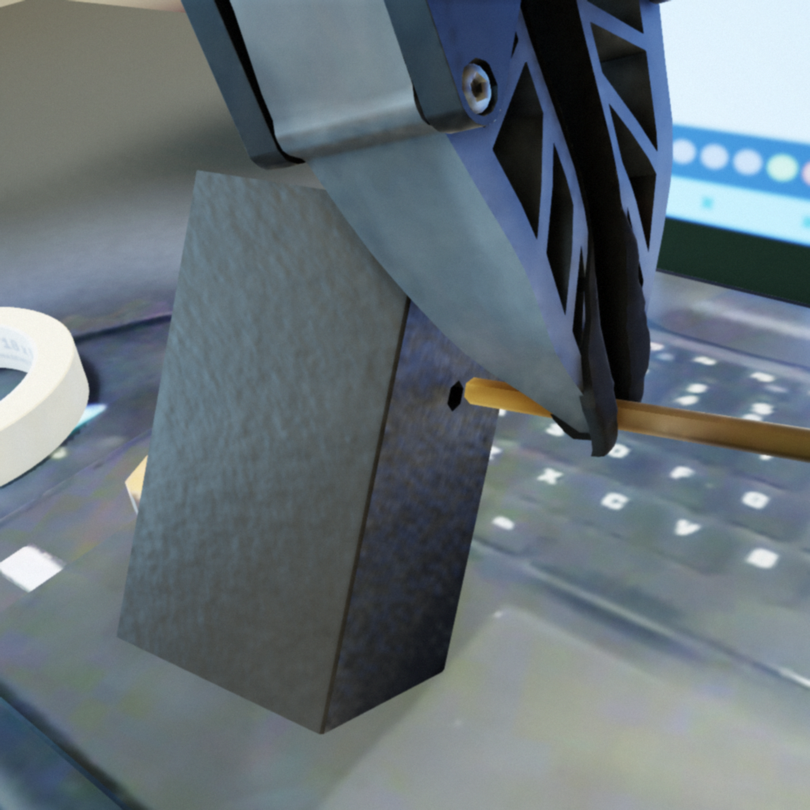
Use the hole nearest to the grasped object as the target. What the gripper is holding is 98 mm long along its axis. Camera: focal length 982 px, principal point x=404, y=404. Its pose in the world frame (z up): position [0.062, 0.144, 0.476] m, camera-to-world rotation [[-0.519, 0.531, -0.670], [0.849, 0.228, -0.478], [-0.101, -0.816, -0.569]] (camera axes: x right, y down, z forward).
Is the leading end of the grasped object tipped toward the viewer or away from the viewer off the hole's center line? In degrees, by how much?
Away, 11°
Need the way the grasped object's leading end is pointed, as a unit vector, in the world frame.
[-0.11, -0.98, -0.17]
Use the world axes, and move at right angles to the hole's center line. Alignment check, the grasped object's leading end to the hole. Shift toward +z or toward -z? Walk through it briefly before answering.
Move toward the bottom of the picture ≈ 1.7 mm, along [0.62, 0.00, -0.78]
Move away from the viewer ≈ 1.2 mm, along [-0.78, 0.00, -0.62]
z: 1.7 × -0.78 + 1.2 × -0.62 = -2.1 mm
So: -z
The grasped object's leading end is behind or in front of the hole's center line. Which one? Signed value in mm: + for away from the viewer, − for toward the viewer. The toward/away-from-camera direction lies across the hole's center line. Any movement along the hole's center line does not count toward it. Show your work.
Leading end at x=472, y=390, hole at x=455, y=396
Gap along the axis ≈ 3.5 mm
Pushed straight in, it lands at x=455, y=386
Its miss has a component of 2.9 px toward the viewer
Scale that way ≈ 2.41 px/mm
Offset = 2.9 / 2.41 = 1.2 mm
So: -1.2
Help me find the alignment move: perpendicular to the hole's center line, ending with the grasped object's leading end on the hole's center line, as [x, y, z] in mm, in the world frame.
[0.1, 0.0, -2.0]
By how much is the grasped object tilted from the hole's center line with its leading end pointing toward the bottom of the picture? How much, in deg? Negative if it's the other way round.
4
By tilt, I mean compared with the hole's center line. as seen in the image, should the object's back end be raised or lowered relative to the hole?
it should be lowered.
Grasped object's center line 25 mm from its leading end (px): x=594, y=410
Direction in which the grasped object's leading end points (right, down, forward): [-0.76, -0.14, 0.64]
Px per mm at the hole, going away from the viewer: 2.4
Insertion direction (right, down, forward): [-0.85, -0.23, 0.48]
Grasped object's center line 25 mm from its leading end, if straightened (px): x=604, y=423
